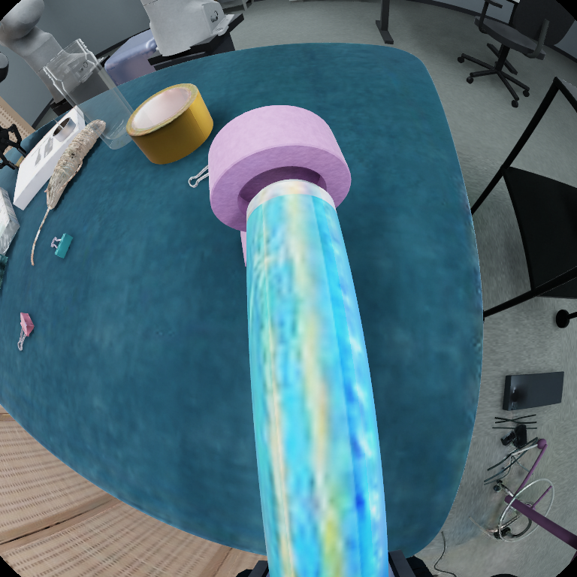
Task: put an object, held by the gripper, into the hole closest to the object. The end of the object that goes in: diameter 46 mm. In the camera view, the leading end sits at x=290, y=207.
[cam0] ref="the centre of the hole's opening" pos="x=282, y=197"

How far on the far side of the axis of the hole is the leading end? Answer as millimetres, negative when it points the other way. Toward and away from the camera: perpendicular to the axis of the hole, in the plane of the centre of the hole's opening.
-2.5

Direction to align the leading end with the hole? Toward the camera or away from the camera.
Away

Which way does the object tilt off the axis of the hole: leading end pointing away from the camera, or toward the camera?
Away

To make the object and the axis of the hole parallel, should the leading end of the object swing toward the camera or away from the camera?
Toward
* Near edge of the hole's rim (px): x=274, y=168
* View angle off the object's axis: 47°
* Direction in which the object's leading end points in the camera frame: [-0.09, -0.89, 0.45]
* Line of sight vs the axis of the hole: 54°
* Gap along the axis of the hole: 9.3 mm
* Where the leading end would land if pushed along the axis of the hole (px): x=286, y=193
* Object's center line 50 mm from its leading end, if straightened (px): x=311, y=296
